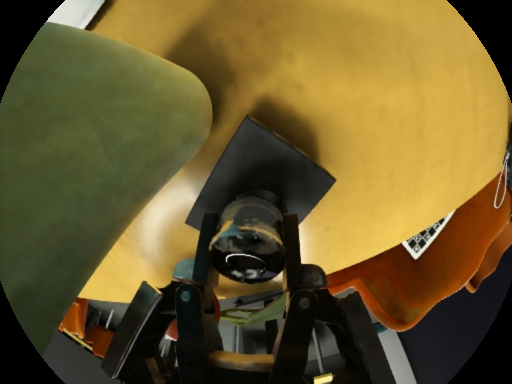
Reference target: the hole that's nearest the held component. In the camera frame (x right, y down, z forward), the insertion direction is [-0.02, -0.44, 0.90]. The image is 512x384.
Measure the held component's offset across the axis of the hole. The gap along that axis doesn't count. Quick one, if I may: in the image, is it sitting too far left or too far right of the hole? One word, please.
left
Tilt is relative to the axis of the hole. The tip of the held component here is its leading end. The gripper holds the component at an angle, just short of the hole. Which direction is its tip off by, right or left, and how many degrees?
Right, 4 degrees
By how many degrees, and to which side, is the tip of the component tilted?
4° to the right
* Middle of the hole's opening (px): (258, 217)
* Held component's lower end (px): (252, 221)
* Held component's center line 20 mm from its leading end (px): (249, 243)
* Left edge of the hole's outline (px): (228, 218)
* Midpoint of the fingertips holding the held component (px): (251, 220)
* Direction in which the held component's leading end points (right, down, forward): [0.05, -0.44, 0.90]
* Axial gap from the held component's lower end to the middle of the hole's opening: 4.8 mm
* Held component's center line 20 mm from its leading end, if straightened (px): (252, 243)
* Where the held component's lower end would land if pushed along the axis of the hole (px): (252, 217)
